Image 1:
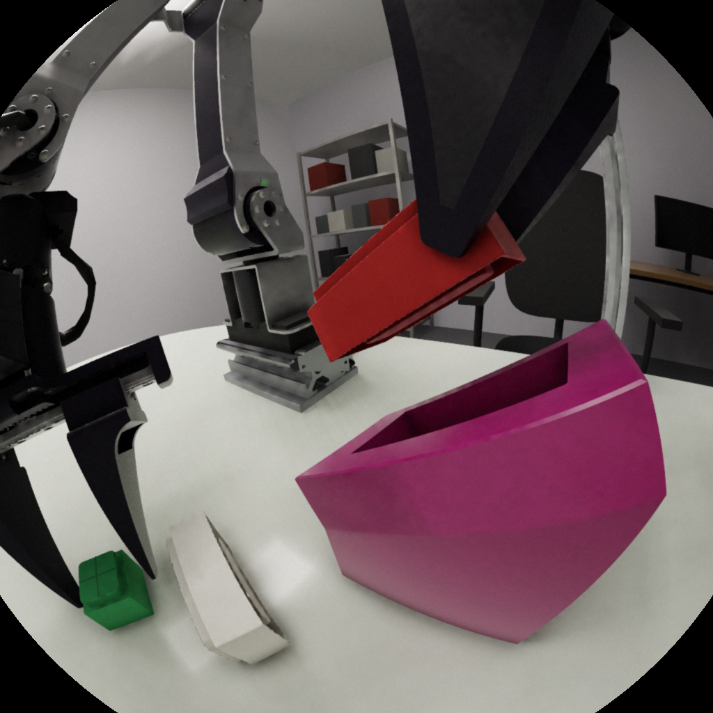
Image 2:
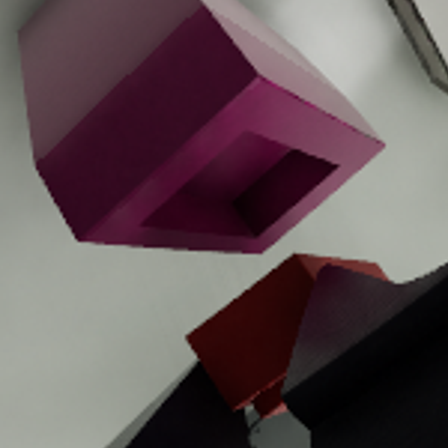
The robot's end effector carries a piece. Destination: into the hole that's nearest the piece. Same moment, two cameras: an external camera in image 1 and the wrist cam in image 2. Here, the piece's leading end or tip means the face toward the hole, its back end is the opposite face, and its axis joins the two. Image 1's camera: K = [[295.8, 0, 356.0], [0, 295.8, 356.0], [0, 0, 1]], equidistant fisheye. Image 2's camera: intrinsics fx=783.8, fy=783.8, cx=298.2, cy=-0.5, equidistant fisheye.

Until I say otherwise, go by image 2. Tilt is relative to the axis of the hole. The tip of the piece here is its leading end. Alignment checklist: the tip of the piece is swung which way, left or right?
right
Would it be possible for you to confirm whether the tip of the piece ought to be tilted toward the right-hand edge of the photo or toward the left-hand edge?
It ought to be tilted toward the left-hand edge.
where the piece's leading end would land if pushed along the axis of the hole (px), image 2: (230, 210)
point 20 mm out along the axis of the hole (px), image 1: (426, 340)
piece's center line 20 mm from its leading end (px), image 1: (396, 255)
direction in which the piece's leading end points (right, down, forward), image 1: [0.43, 0.90, -0.08]
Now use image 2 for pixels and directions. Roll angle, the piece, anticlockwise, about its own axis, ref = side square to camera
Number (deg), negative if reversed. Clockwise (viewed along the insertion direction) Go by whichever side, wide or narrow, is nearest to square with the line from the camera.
18
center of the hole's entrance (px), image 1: (459, 403)
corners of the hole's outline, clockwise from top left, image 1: (350, 454), (405, 411), (568, 342), (567, 383)
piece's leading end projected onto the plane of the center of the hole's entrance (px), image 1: (469, 393)
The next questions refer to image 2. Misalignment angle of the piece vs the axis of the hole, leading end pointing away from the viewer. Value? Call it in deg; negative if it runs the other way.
1
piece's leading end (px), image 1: (426, 311)
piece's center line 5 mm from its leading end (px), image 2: (304, 312)
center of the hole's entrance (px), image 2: (251, 193)
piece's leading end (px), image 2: (292, 296)
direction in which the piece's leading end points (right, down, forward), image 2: [-0.55, -0.67, 0.49]
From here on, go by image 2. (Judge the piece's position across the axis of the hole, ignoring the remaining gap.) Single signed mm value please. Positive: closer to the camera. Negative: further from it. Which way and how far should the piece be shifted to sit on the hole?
1.5
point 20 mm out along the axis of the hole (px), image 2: (297, 254)
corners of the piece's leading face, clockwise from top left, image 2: (183, 337), (294, 252), (377, 262), (291, 327)
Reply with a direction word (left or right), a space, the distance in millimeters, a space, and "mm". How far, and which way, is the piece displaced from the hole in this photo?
left 7.1 mm
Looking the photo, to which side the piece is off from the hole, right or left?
Left
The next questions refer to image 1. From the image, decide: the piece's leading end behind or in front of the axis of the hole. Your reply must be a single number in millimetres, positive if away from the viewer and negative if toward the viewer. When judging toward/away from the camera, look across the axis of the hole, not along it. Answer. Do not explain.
6.1
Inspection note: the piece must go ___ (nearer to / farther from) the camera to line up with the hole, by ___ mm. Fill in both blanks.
Nearer to, 6.1 mm
